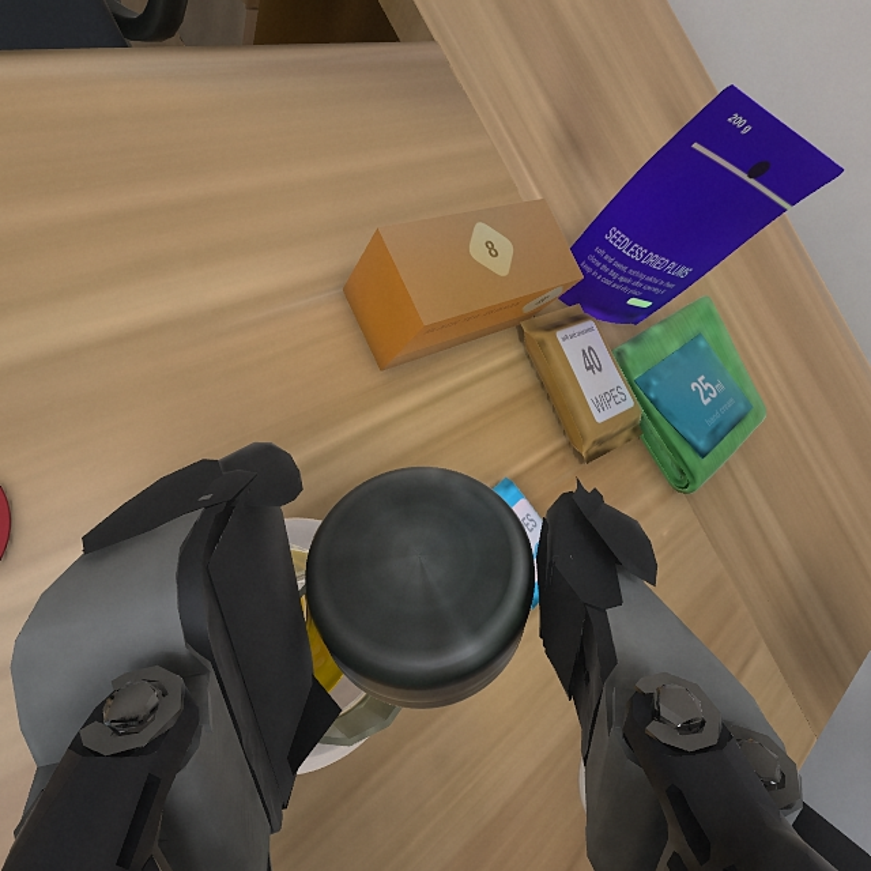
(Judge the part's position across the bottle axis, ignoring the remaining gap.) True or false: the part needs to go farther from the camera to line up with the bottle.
False
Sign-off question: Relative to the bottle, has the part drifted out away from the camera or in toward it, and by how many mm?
Out away from the camera, 7.9 mm
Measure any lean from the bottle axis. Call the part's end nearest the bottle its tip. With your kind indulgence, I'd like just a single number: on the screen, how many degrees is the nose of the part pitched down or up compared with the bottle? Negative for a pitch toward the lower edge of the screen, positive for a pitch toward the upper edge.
-16°
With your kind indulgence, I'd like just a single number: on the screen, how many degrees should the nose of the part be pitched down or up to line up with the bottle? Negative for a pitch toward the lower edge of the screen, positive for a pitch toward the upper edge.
+16°
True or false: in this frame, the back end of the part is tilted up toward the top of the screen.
True
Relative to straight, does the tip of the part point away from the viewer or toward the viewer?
away
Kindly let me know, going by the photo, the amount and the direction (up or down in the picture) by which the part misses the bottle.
Up, 13.6 mm
